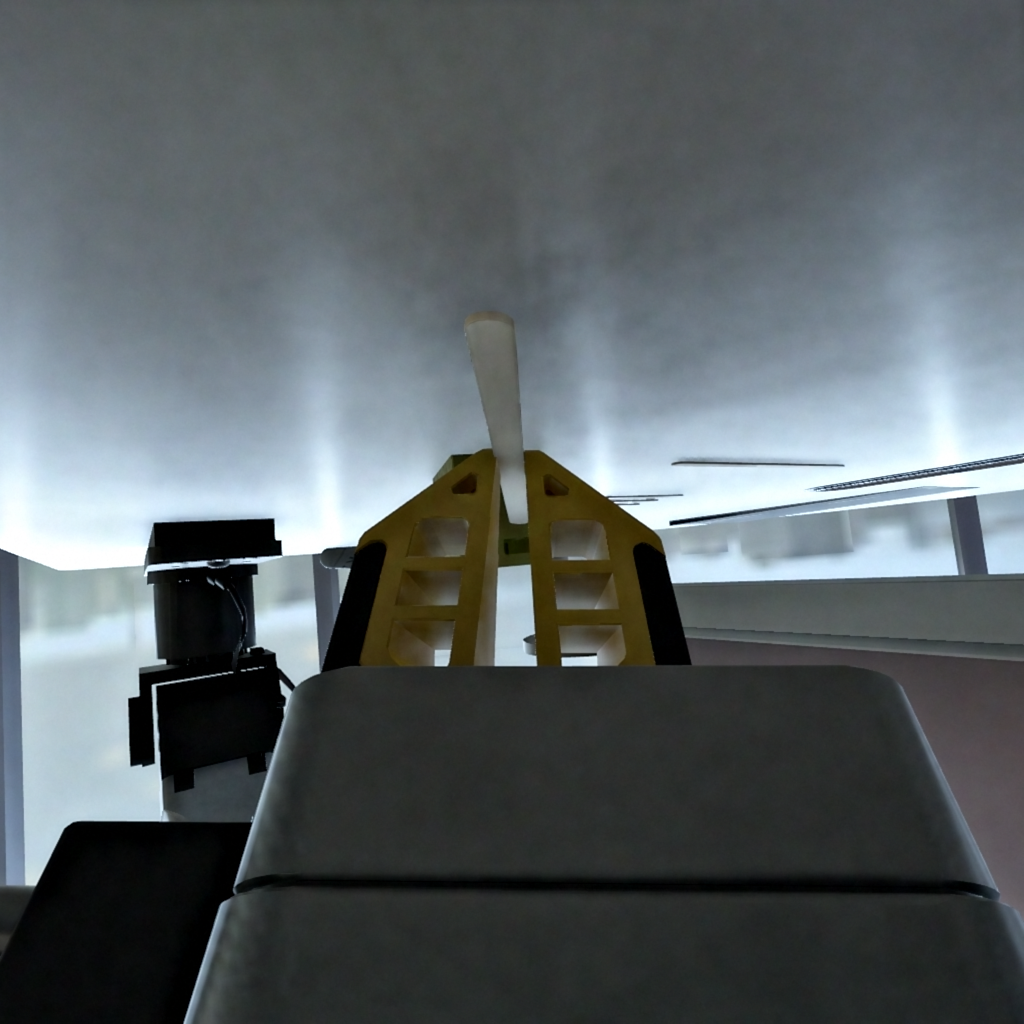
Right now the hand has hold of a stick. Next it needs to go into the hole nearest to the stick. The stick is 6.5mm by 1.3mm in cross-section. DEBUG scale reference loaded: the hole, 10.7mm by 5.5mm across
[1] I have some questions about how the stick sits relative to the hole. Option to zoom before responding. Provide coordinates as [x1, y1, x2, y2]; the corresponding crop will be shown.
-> [500, 480, 600, 580]
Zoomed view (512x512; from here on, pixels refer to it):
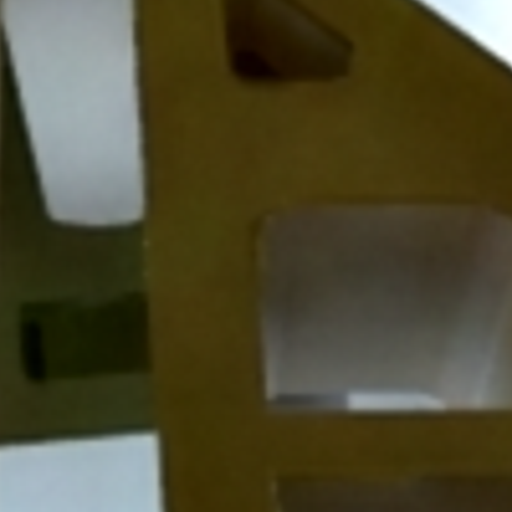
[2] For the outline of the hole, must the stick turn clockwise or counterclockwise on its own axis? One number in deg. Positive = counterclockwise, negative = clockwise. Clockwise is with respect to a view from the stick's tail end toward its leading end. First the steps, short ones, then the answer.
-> Across its leading end, its midline runs from (57, 215) to (138, 215)
Matched to the hole, that would run from (57, 219) to (137, 210)
So it's rolled about 6° clockwise
So: 6
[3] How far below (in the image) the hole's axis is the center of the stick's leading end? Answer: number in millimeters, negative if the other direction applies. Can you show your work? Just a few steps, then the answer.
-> Leading end at (97, 215), hole at (94, 336)
Gap along the axis ≈ 2.9 mm
Pushed straight in, it lands at (86, 218)
Its miss has a component of 116.0 px toward the top of the picture
Scale that way ≈ 14.34 px/mm
Offset = 116.0 / 14.34 = 8.1 mm
So: -8.1
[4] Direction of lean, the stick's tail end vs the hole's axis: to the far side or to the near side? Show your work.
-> Leading end at (97, 215)
50 mm back along its center line: (71, 44)
If it were straight, that would be at (343, 132)
The difference has a component of 226.5 px to the near side
At about 17.87 px/mm, that's 226.5 / 17.87 = 12.7 mm
Its tail end leans asin(12.7 / 50) = 15° that way, so its leading end points to the far side
So: Near side
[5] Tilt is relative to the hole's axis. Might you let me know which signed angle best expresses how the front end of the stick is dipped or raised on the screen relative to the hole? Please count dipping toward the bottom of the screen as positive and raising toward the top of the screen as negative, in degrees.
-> +9°
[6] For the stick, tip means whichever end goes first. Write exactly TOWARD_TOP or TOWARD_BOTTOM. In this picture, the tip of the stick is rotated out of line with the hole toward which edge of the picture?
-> TOWARD_BOTTOM
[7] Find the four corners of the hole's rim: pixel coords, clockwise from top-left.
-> (16, 303), (164, 291), (172, 369), (23, 382)
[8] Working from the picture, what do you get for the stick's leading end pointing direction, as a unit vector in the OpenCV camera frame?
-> [0.04, 0.20, 0.98]
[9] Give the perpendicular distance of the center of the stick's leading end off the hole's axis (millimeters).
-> 8.2
